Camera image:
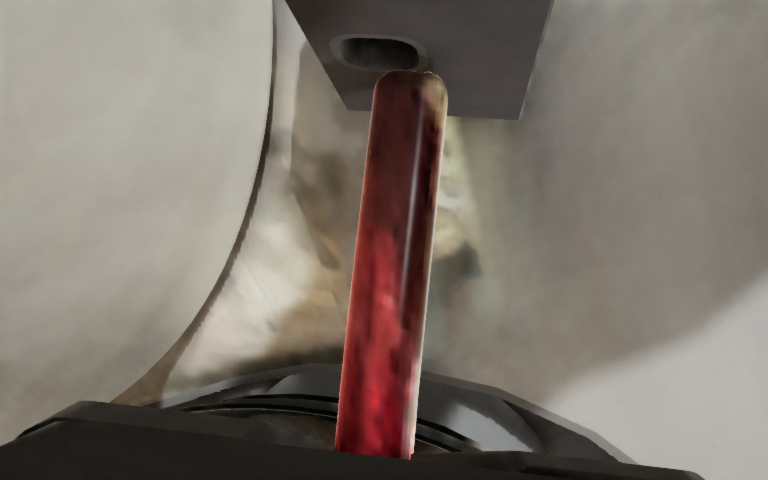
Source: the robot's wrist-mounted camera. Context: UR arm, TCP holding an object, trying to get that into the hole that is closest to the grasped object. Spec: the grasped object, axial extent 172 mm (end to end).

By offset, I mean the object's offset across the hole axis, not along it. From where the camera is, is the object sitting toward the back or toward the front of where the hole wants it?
back

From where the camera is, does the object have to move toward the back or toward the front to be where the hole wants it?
front

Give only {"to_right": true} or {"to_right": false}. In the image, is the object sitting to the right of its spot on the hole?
{"to_right": true}

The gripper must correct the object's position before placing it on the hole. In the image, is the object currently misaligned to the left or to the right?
To the right
